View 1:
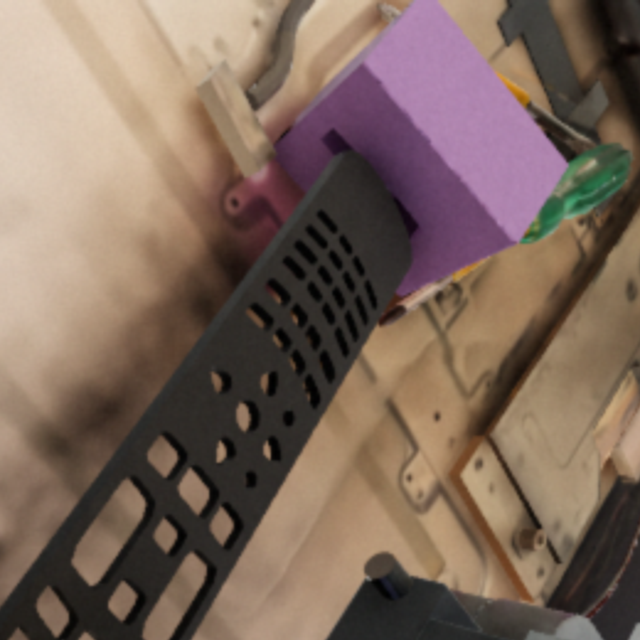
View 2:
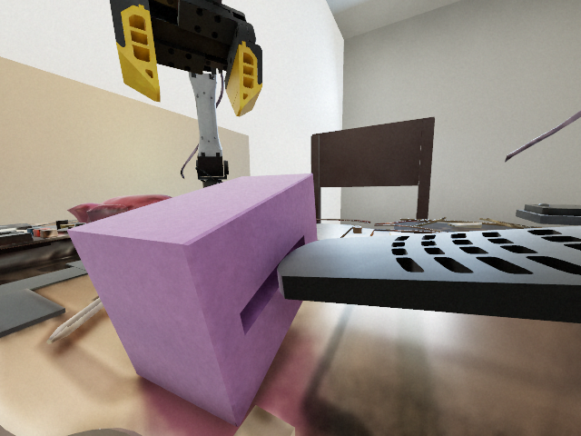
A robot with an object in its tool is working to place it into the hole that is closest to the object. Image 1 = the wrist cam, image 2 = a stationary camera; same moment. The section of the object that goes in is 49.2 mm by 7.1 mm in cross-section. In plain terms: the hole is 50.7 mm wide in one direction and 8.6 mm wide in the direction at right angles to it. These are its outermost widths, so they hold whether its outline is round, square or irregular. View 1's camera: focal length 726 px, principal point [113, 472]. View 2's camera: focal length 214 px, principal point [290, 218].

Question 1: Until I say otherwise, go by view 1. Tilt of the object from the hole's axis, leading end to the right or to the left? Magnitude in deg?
left, 2.8°

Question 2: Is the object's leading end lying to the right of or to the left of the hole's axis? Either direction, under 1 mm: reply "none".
right

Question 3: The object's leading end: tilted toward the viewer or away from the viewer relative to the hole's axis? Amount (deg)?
away, 7.1°

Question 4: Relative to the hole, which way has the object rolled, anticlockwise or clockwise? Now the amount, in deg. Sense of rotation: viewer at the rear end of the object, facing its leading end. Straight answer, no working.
clockwise, 13.5°

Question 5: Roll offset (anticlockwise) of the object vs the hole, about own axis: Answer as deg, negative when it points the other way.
-13.5

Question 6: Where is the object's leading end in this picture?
[382, 198]

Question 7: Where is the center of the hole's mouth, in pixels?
[373, 185]

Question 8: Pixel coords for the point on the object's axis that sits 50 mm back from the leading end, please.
[327, 284]

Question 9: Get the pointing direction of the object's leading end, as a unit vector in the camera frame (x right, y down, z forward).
[0.53, -0.73, 0.42]

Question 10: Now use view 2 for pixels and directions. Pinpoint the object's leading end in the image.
[294, 259]

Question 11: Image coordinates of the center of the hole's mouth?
[281, 271]

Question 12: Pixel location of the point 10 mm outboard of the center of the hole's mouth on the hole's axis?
[307, 275]

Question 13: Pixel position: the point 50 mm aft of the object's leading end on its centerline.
[455, 258]

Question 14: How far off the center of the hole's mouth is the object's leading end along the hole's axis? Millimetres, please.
3 mm

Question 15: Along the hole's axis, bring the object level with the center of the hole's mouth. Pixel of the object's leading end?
[287, 258]

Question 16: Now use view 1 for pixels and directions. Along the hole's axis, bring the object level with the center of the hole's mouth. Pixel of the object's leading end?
[387, 193]

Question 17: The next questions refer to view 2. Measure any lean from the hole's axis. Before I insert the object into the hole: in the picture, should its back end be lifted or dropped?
Dropped

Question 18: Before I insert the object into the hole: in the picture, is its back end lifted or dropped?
Lifted

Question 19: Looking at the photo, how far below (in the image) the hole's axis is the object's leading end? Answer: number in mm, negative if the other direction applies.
-5

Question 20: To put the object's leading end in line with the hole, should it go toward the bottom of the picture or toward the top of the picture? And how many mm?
down, 5 mm
